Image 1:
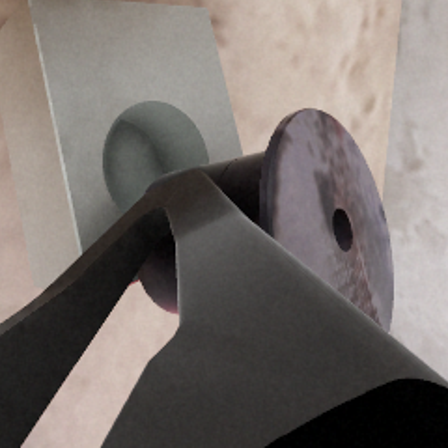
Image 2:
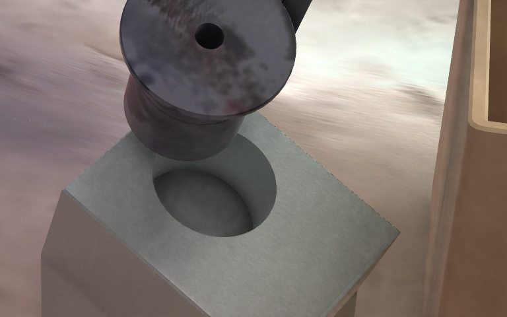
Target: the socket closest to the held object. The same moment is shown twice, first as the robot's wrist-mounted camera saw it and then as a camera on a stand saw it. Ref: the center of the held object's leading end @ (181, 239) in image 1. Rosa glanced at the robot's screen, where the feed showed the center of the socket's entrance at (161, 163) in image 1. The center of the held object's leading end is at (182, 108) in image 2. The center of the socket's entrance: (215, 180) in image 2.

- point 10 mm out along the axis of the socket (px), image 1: (182, 158)
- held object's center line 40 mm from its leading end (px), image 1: (325, 230)
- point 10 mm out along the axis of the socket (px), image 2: (223, 163)
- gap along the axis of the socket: 0.009 m
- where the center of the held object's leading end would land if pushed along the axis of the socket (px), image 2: (175, 125)
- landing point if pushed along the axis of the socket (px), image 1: (161, 238)

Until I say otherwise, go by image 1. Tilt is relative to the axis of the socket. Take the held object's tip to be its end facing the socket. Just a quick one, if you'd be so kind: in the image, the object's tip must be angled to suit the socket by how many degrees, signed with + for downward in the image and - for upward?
-3°

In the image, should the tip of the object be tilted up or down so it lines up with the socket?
up

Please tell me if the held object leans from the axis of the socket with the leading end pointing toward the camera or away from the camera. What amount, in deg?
toward, 7°

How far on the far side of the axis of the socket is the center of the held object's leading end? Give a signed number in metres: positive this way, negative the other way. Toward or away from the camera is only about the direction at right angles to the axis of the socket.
-0.002

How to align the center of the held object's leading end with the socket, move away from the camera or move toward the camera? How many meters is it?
away, 0.002 m

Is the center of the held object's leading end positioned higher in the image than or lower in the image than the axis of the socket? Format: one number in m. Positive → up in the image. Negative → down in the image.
-0.021
